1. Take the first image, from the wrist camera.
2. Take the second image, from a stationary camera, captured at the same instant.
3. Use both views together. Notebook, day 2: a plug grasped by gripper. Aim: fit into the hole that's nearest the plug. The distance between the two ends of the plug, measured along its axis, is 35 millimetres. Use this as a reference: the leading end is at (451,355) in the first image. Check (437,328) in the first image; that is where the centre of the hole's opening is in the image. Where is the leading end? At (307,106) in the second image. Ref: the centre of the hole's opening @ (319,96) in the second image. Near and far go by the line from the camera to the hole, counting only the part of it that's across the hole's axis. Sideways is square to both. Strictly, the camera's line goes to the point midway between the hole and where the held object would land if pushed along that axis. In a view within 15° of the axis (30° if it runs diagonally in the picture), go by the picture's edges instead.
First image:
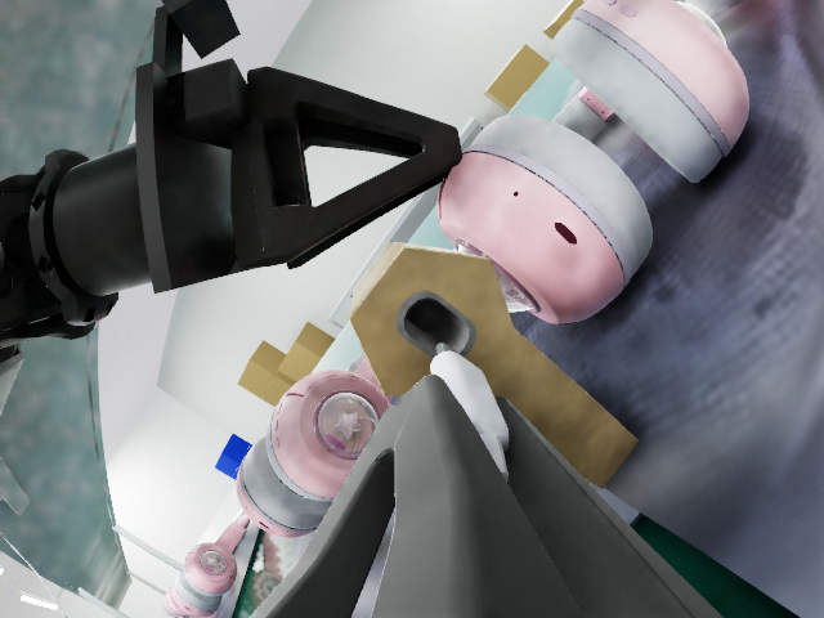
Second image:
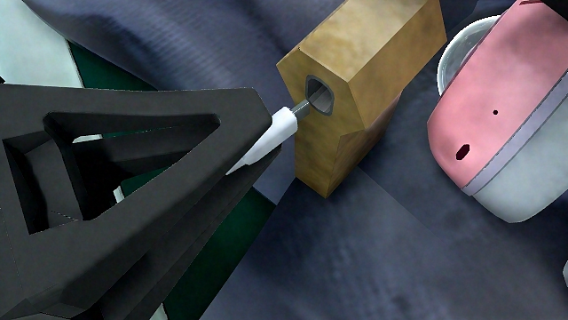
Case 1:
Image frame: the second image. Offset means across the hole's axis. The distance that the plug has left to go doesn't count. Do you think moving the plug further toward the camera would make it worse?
No
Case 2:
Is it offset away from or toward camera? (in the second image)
Away
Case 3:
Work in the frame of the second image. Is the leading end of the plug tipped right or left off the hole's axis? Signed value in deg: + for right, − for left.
8
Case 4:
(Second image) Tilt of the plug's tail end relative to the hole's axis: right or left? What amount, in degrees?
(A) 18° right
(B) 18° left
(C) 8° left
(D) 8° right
C
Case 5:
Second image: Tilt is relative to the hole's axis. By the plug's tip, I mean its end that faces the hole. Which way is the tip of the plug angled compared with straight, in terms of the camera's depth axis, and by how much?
Toward the camera, 8°
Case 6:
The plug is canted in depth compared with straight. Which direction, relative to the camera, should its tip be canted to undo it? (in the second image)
Away from the camera
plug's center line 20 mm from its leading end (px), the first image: (472,415)
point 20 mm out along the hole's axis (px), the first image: (460,360)
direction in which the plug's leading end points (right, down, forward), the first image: [-0.08, -0.39, 0.92]
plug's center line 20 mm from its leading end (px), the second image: (259,142)
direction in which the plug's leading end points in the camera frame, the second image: [0.78, -0.60, 0.19]
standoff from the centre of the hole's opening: 2.9 mm
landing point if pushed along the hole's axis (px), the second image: (312,101)
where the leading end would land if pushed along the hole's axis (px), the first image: (448,351)
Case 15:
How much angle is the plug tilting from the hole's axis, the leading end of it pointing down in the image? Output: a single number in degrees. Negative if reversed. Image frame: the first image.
-11
